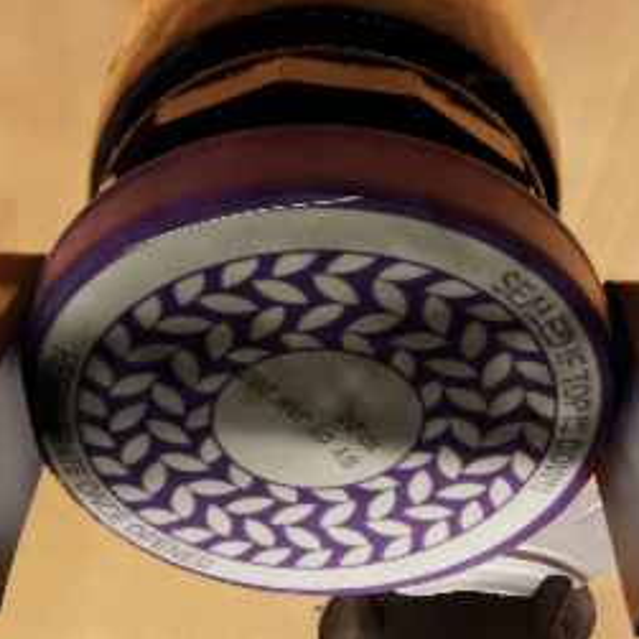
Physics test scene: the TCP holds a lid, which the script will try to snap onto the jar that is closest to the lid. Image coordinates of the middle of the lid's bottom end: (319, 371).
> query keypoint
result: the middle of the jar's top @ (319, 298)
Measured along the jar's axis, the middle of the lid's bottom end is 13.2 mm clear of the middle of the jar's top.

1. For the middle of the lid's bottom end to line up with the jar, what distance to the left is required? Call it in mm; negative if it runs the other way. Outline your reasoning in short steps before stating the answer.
Leading end at (319, 371), jar at (319, 298)
Gap along the axis ≈ 13.2 mm
Pushed straight on, it lands at (323, 303)
Its miss has a component of 4.3 px to the right
Scale that way ≈ 7.99 px/mm
Offset = 4.3 / 7.99 = 0.5 mm
=> +0.5
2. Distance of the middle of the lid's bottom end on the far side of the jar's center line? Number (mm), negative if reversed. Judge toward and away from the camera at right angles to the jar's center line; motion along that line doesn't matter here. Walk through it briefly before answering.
Leading end at (319, 371), jar at (319, 298)
Gap along the axis ≈ 13.2 mm
Pushed straight on, it lands at (323, 303)
Its miss has a component of 5.3 px further from the camera
Scale that way ≈ 6.32 px/mm
Offset = 5.3 / 6.32 = 0.8 mm
=> +0.8
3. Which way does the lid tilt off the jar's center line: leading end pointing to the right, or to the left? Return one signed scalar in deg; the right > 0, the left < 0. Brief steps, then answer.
Leading end at (319, 371)
10 mm back along its center line: (317, 434)
If it were straight, that would be at (316, 430)
The difference has a component of 1.1 px to the right
At about 9.34 px/mm, that's 1.1 / 9.34 = 0.1 mm
Its rear end leans asin(0.1 / 10) = 1° that way, so its leading end points to the left
=> -1
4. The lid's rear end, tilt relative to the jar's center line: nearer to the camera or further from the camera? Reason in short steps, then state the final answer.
Leading end at (319, 371)
10 mm back along its center line: (317, 434)
If it were straight, that would be at (316, 430)
The difference has a component of 4.1 px further from the camera
At about 6.53 px/mm, that's 4.1 / 6.53 = 0.6 mm
Its rear end leans asin(0.6 / 10) = 3° that way, so its leading end points nearer to the camera
=> Further
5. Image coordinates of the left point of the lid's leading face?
(34, 349)
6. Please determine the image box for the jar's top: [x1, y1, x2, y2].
[86, 82, 556, 462]
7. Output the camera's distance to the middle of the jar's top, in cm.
12.9 cm
